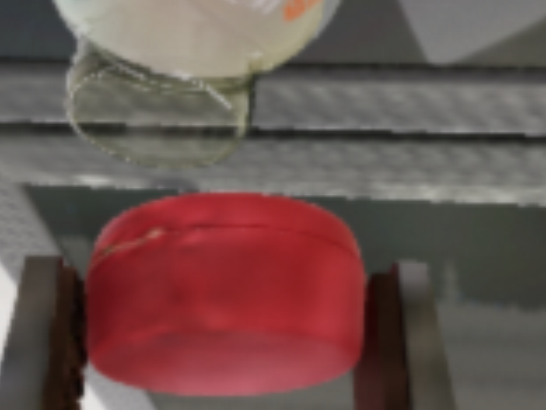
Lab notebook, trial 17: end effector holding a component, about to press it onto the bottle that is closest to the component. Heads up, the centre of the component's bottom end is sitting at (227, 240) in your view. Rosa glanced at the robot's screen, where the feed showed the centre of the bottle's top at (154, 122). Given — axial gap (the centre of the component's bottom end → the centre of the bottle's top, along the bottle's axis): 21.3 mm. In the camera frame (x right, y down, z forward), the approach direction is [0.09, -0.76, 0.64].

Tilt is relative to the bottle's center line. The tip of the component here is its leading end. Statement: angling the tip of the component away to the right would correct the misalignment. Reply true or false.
true
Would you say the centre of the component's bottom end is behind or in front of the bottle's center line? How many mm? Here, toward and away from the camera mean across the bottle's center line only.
5.3 mm in front
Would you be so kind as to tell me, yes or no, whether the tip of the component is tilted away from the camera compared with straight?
No
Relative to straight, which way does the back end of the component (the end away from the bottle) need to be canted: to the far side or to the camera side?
Camera side
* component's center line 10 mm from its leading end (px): (226, 308)
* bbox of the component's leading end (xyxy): [98, 186, 354, 283]
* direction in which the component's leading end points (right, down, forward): [-0.03, -0.82, 0.57]
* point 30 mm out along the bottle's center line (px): (114, 295)
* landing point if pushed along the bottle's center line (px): (246, 120)
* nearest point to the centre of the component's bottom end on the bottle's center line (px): (127, 239)
